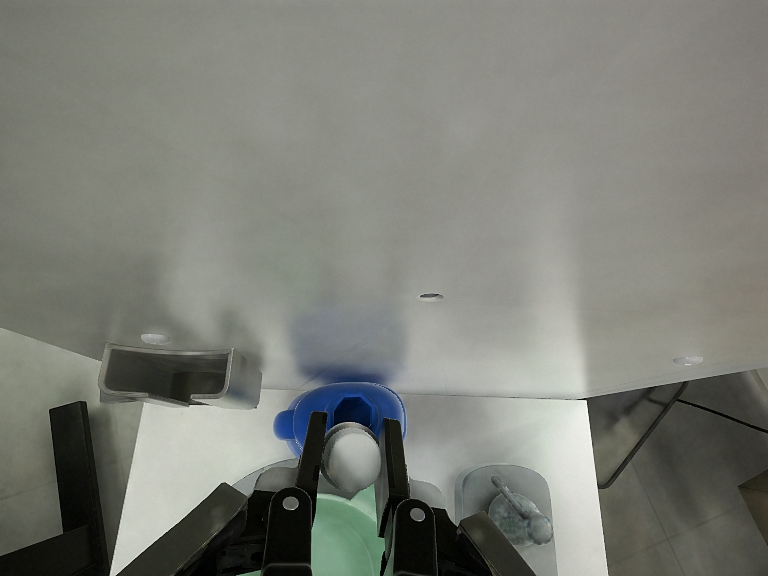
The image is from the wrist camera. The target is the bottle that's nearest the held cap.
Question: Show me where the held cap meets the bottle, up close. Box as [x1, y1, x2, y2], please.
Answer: [260, 360, 470, 570]
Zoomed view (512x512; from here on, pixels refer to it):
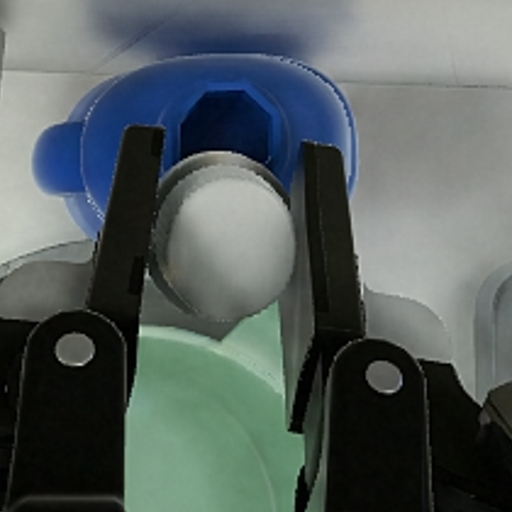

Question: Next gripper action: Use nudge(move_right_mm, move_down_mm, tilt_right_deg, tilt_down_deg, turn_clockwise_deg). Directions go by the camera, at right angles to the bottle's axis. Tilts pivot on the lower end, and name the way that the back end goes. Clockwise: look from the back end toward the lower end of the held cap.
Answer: nudge(1.4, -14.8, -4, -3, 0)

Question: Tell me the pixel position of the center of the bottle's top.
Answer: (226, 138)

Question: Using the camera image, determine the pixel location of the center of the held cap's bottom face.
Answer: (216, 231)

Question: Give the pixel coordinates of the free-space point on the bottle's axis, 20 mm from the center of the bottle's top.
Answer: (230, 131)

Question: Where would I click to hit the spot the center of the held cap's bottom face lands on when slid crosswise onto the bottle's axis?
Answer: (227, 137)

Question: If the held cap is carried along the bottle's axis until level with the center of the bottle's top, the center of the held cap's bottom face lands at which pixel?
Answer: (216, 230)

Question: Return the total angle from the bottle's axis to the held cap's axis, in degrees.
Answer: 5
